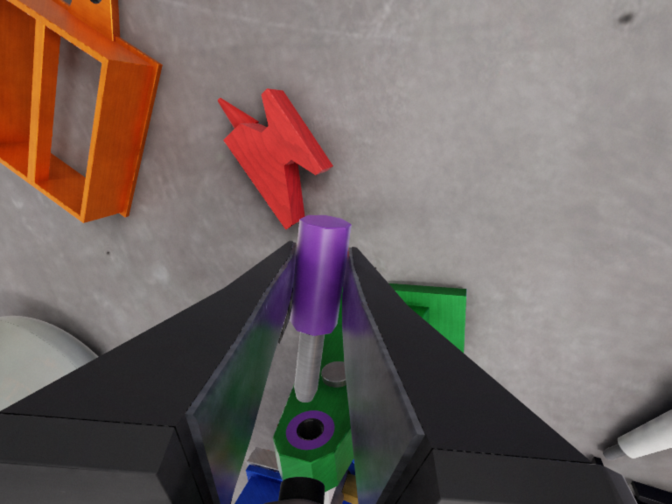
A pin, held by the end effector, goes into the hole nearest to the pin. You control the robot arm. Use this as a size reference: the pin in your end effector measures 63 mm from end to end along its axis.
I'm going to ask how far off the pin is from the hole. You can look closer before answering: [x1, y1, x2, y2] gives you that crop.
[220, 290, 390, 460]
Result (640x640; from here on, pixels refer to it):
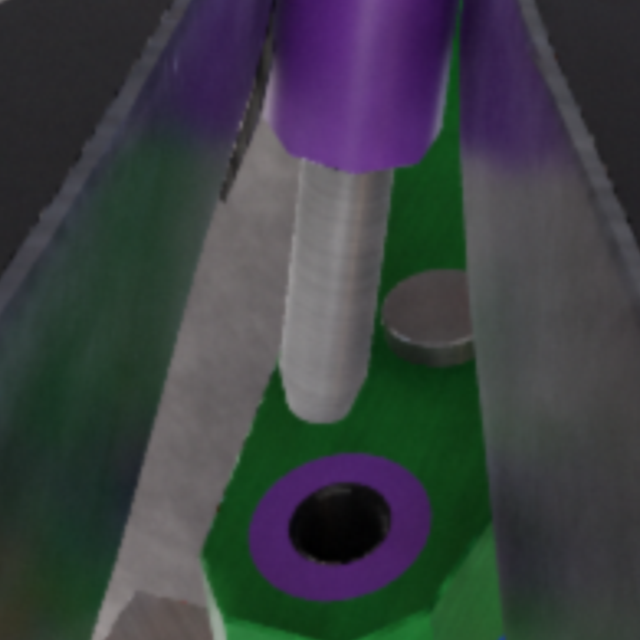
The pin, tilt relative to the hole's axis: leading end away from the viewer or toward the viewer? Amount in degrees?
3° away
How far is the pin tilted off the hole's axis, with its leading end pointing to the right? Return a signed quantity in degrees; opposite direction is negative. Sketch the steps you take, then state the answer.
Leading end at (319, 402)
30 mm back along its center line: (353, 117)
If it were straight, that would be at (276, 115)
The difference has a component of 75.7 px to the right
At about 11.84 px/mm, that's 75.7 / 11.84 = 6.4 mm
Its back end leans asin(6.4 / 30) = 12° that way, so its leading end points to the left
=> -12
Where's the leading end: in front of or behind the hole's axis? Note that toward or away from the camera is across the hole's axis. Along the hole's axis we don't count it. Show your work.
Leading end at (319, 402), hole at (340, 523)
Gap along the axis ≈ 17.0 mm
Pushed straight in, it lands at (341, 546)
Its miss has a component of 22.7 px toward the viewer
Scale that way ≈ 8.01 px/mm
Offset = 22.7 / 8.01 = 2.8 mm
=> in front
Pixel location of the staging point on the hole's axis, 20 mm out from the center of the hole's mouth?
(315, 355)
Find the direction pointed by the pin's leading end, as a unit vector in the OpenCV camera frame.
[-0.13, 0.94, 0.32]
